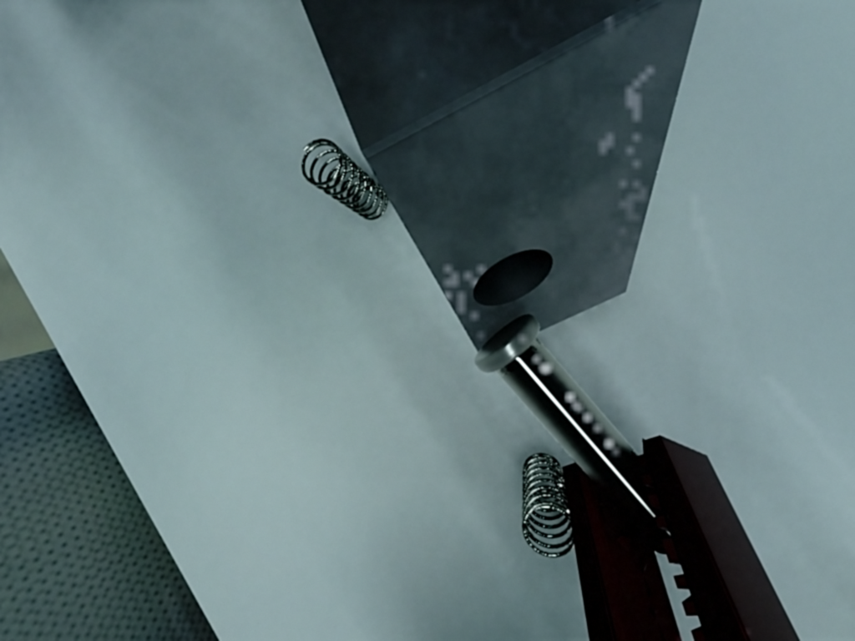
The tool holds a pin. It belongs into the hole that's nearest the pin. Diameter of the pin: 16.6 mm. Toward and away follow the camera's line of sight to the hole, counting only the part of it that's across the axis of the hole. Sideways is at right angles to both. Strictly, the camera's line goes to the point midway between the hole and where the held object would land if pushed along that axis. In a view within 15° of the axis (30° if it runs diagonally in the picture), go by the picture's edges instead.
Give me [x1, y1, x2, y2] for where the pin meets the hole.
[340, 151, 830, 641]
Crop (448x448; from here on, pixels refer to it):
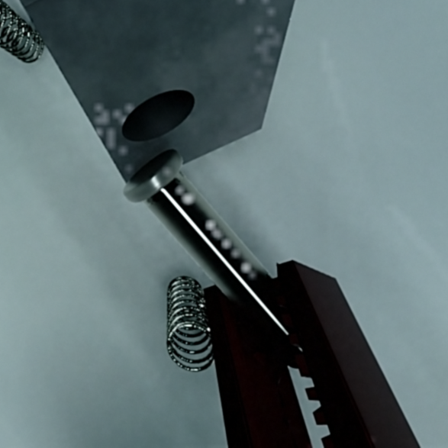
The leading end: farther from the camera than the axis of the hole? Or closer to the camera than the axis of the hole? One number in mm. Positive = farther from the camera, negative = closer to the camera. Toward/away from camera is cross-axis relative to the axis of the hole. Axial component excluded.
7.3
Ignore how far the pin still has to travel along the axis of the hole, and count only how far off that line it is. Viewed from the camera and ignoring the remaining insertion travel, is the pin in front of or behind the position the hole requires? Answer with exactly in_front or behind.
behind
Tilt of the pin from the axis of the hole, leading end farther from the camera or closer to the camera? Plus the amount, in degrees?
Closer, 35°
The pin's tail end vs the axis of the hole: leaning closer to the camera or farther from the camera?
Farther
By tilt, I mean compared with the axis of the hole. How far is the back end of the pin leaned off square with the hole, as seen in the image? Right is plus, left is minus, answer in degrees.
13°
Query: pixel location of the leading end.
(147, 170)
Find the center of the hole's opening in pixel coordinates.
(158, 117)
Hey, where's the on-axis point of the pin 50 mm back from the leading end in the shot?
(278, 320)
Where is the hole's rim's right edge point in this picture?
(194, 98)
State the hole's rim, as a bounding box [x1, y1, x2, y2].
[122, 90, 194, 141]
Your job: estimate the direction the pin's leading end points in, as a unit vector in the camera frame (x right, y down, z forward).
[-0.66, -0.75, -0.05]
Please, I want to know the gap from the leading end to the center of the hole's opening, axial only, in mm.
7.4 mm
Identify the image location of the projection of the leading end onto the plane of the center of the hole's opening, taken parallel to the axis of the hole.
(135, 145)
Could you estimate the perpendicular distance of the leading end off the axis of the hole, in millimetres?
10.8 mm
